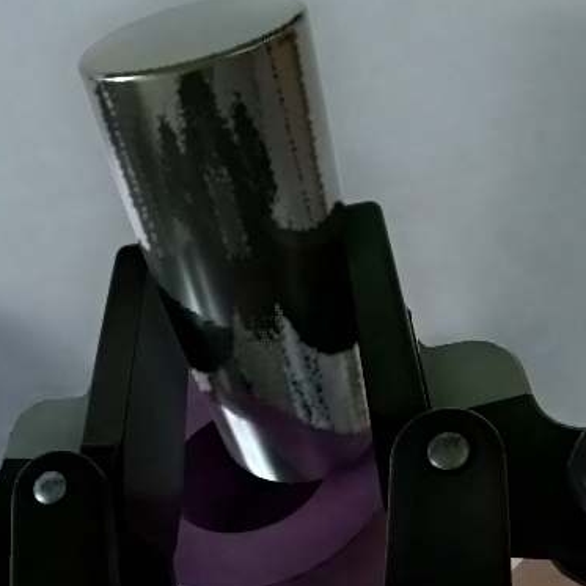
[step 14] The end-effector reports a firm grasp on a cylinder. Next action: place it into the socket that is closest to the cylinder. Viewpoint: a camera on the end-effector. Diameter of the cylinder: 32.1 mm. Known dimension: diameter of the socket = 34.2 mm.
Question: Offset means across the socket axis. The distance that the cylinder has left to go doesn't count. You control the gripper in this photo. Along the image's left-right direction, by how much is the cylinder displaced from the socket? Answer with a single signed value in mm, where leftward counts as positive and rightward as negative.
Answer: -14 mm

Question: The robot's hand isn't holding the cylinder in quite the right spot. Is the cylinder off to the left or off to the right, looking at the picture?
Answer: It's off to the right.

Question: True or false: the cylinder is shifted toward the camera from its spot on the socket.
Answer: False

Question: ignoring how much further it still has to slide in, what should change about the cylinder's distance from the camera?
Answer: make it closer

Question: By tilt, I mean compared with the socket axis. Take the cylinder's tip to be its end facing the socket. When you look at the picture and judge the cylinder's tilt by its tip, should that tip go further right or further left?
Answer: The tip should go further right.

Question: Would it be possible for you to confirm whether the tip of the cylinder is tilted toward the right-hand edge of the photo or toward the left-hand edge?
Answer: It is tilted toward the left-hand edge.

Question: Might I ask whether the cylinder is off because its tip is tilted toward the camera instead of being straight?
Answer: No

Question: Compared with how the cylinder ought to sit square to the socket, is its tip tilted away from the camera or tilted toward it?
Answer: Away from the camera

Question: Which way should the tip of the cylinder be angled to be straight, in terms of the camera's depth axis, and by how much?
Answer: Toward the camera, 7°
